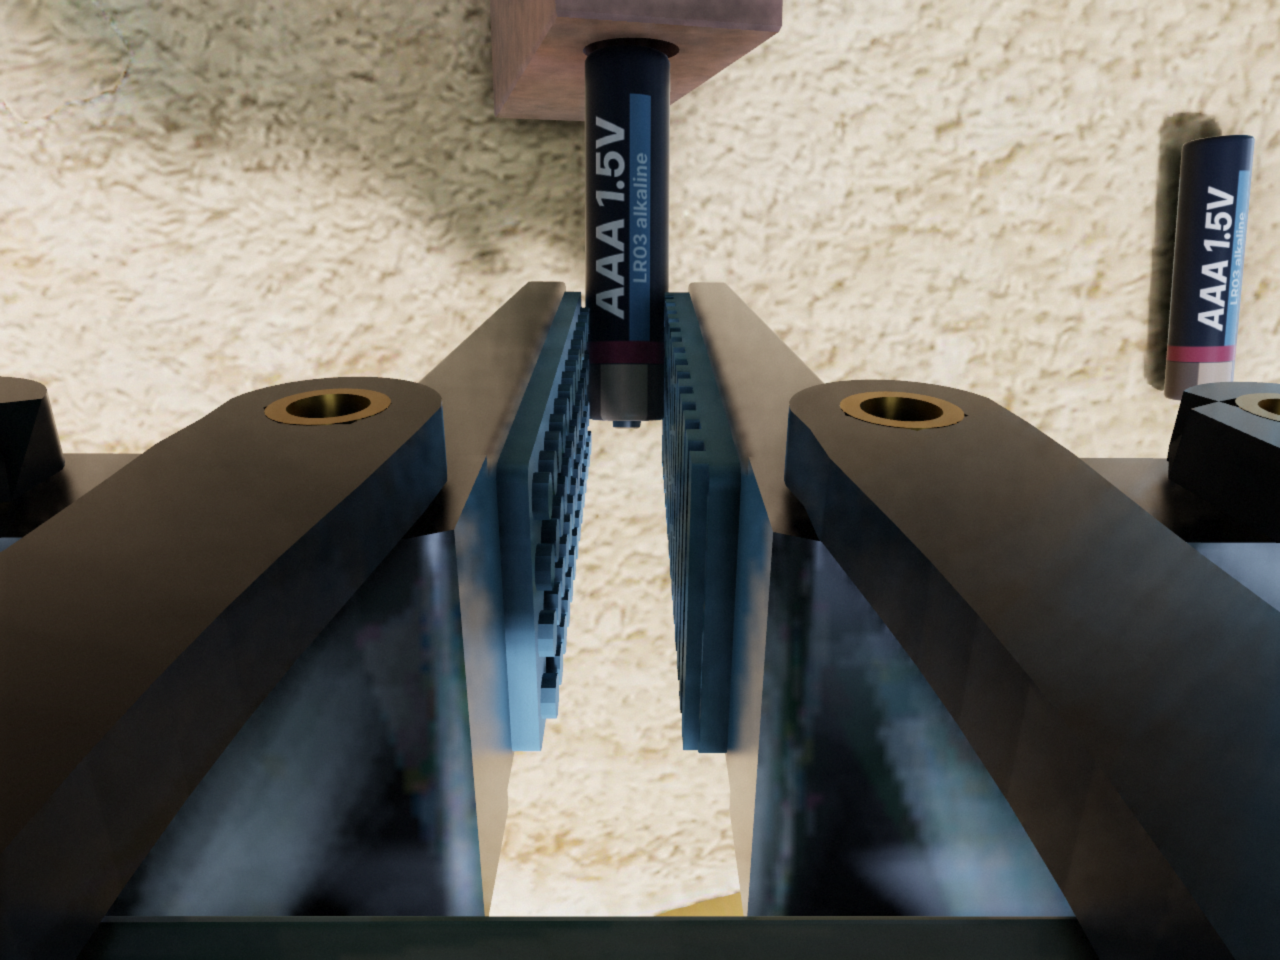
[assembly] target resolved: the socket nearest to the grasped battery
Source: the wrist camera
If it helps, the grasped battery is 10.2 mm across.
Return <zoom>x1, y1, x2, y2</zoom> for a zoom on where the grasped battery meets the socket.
<zoom>450, 0, 830, 380</zoom>
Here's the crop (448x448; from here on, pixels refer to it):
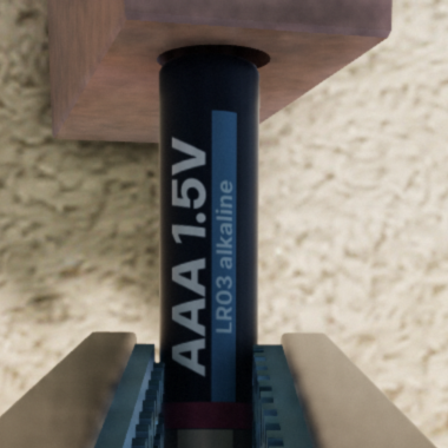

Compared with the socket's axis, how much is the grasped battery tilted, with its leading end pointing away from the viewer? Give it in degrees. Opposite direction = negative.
6

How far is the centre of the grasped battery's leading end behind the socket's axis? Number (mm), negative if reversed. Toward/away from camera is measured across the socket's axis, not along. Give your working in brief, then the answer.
Leading end at (209, 67), socket at (213, 60)
Gap along the axis ≈ 0.8 mm
Pushed straight in, it lands at (209, 59)
Its miss has a component of 0.4 px toward the viewer
Scale that way ≈ 2.58 px/mm
Offset = 0.4 / 2.58 = 0.2 mm
Answer: -0.2

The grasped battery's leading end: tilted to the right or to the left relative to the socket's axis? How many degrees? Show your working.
Leading end at (209, 67)
30 mm back along its center line: (208, 366)
If it were straight, that would be at (212, 367)
The difference has a component of 3.9 px to the left
At about 9.43 px/mm, that's 3.9 / 9.43 = 0.4 mm
Its back end leans asin(0.4 / 30) = 1° that way, so its leading end points to the right
Answer: 1° right

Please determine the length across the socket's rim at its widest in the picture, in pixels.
113

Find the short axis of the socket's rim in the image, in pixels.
30

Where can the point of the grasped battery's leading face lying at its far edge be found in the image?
(209, 85)

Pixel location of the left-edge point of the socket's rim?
(156, 60)

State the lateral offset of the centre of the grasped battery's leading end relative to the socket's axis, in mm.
0.5
